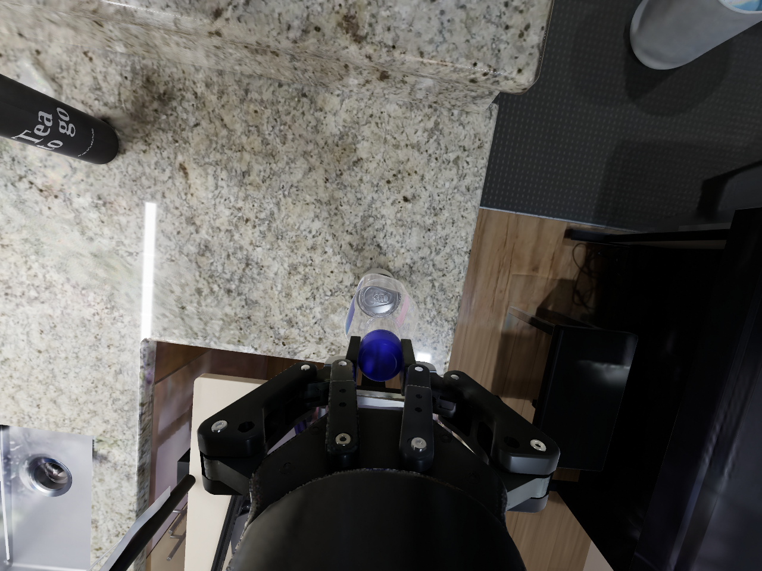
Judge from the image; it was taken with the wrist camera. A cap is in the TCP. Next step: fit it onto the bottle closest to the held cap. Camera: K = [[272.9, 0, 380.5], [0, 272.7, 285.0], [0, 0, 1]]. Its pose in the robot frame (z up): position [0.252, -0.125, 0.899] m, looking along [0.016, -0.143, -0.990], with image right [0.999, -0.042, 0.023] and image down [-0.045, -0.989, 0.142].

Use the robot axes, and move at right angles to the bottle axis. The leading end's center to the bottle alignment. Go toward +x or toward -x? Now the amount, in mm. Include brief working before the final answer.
Move to the right ≈ 2.8 mm, along [1.00, 0.03, 0.00]
Move away from the viewer ≈ -1.6 mm, along [0.03, -1.00, 0.00]
x: 2.8 × 1.0 + -1.6 × 0.03 = 2.8 mm
=> 2.8 mm +x
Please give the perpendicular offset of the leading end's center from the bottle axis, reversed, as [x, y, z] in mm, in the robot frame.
[2.8, 1.7, 0.0]
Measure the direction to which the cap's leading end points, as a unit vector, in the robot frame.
[0.03, 0.06, -1.00]
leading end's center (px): (380,349)
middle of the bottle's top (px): (384,342)
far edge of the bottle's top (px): (385,358)
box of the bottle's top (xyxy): [366, 325, 401, 358]
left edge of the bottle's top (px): (367,343)
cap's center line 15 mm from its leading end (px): (380,359)
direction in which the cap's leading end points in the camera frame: [0.01, -0.20, 0.98]
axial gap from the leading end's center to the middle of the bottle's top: 10.0 mm
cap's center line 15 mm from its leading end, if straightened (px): (381,358)
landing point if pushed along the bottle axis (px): (380,344)
